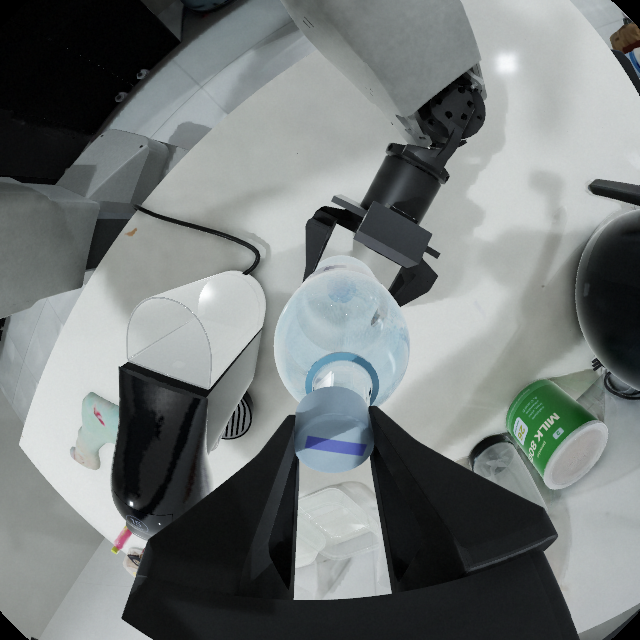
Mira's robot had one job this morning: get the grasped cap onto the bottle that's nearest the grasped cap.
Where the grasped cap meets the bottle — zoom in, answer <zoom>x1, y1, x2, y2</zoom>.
<zoom>280, 360, 400, 480</zoom>
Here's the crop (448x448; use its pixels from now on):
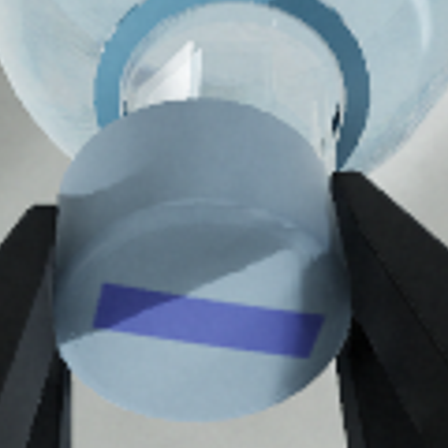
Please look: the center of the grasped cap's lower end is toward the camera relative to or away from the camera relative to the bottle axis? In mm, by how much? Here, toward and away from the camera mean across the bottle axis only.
2.4 mm away
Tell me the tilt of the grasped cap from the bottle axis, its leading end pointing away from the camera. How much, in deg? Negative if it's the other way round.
-2
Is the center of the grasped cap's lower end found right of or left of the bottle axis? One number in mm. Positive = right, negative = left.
-3.7
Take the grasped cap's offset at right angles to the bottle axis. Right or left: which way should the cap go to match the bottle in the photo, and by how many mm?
Right, 3.7 mm
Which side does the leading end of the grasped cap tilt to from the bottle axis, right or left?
Left
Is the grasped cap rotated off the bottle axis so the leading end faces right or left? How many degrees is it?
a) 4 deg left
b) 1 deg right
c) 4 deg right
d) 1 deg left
a
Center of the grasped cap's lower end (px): (195, 216)
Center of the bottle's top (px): (231, 187)
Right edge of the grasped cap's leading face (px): (332, 212)
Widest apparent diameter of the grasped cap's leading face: 276 px
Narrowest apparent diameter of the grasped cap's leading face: 219 px
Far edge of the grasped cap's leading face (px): (192, 318)
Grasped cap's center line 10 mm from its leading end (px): (199, 276)
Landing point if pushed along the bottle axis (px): (195, 205)
